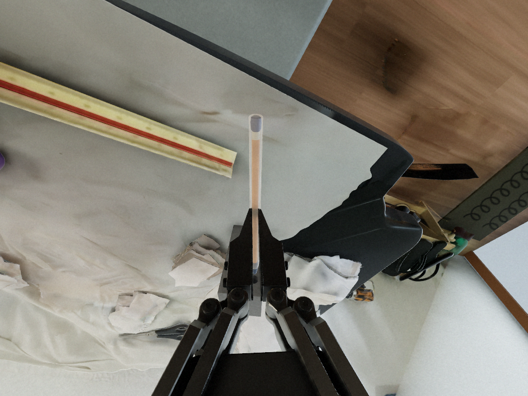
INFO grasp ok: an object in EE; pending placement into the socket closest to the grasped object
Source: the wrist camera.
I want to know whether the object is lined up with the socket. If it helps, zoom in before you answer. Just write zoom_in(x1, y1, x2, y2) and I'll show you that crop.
zoom_in(210, 230, 310, 330)
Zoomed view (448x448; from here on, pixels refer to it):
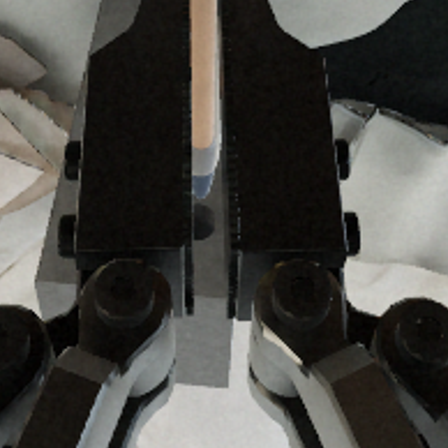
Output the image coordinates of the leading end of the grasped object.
(200, 196)
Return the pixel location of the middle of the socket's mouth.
(197, 222)
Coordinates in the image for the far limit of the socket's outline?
(197, 203)
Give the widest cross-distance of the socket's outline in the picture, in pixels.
39
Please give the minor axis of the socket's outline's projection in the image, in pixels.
37
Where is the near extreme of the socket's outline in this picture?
(196, 240)
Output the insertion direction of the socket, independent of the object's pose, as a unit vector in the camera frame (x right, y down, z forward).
[-0.04, 0.74, 0.67]
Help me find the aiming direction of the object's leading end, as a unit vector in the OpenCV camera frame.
[-0.03, 0.80, 0.60]
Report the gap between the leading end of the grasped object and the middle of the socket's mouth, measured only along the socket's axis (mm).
17.2
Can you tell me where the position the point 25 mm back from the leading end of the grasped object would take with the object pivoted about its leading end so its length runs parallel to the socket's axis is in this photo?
(201, 127)
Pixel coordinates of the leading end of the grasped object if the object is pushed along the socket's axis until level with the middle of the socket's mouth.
(199, 237)
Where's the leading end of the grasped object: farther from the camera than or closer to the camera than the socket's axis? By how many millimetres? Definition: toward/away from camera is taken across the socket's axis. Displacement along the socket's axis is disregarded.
3.6 mm closer
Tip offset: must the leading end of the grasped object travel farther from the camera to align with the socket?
yes
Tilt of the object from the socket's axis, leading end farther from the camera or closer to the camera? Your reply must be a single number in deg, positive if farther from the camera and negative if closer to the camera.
-5
